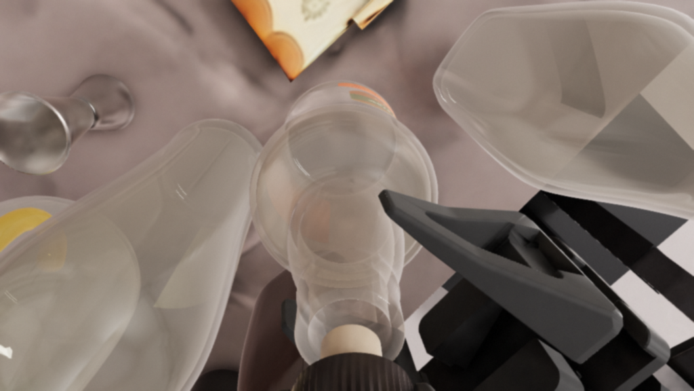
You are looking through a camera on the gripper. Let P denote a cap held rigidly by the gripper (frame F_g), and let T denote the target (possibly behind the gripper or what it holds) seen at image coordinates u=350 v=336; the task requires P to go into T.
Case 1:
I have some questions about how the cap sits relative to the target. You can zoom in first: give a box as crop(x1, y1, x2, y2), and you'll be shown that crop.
crop(270, 211, 450, 391)
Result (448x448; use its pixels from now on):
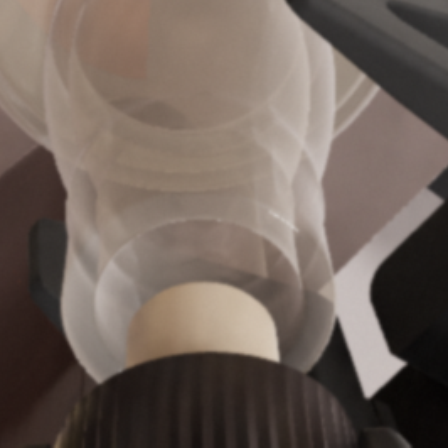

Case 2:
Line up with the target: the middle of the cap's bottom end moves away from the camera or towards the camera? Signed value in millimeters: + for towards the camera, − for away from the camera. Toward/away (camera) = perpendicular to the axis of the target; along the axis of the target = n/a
-2

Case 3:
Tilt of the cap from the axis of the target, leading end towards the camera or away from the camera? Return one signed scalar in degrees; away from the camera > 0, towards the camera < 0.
-8

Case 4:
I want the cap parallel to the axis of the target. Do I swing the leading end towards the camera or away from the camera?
away
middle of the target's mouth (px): (199, 312)
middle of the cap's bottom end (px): (201, 331)
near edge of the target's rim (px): (195, 222)
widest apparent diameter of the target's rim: 212 px
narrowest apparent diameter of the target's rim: 173 px
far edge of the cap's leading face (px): (203, 383)
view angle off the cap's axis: 47°
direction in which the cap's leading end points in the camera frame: [-0.03, -0.48, 0.87]
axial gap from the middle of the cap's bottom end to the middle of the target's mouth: 5 mm
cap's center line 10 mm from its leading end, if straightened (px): (204, 401)
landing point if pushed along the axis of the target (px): (199, 300)
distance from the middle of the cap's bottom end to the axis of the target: 2 mm
